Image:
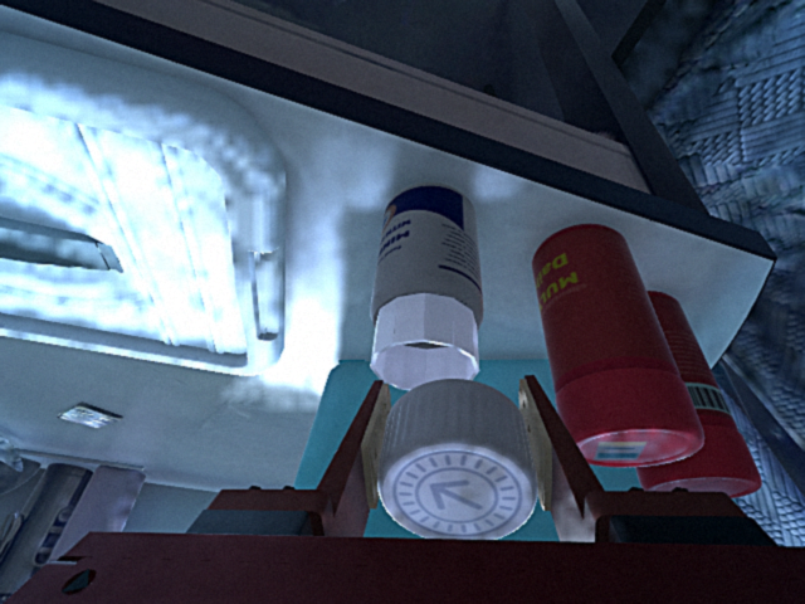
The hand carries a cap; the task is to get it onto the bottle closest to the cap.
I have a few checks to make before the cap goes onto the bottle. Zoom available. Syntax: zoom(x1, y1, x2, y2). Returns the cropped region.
zoom(300, 290, 600, 590)
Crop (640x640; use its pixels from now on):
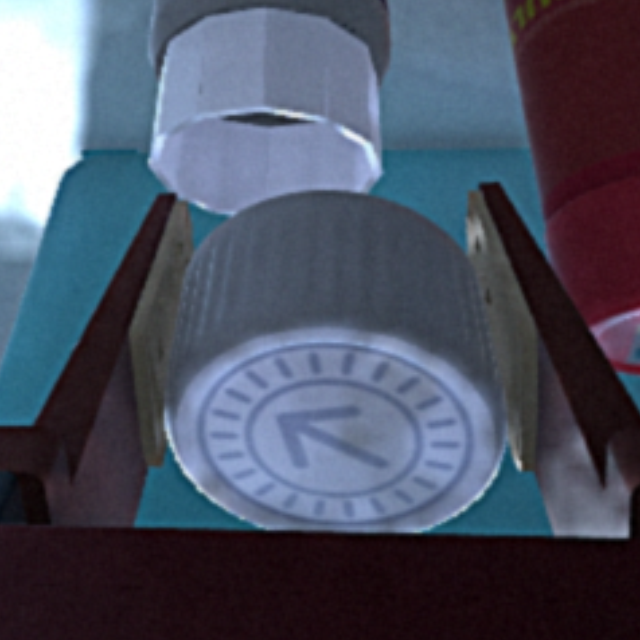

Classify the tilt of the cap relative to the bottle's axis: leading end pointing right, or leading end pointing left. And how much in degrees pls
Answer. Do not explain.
1° right

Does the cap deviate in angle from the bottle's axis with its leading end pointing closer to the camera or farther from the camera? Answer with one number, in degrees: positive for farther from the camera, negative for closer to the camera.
25

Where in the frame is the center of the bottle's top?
(263, 169)

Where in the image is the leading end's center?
(329, 307)

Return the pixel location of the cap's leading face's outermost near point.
(335, 188)

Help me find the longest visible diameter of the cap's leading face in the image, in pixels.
300

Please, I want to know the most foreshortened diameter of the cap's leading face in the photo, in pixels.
219

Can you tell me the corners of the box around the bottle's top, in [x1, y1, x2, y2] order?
[149, 108, 378, 219]

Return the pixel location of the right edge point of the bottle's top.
(380, 173)

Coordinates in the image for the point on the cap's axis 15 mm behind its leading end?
(331, 386)

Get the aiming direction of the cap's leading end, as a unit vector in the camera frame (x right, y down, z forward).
[0.10, -0.45, 0.89]

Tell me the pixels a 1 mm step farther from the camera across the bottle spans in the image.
2.8

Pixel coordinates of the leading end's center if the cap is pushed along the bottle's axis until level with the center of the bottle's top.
(327, 172)

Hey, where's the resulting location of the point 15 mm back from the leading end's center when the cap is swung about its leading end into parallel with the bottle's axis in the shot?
(330, 408)

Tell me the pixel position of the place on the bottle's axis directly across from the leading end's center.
(258, 303)
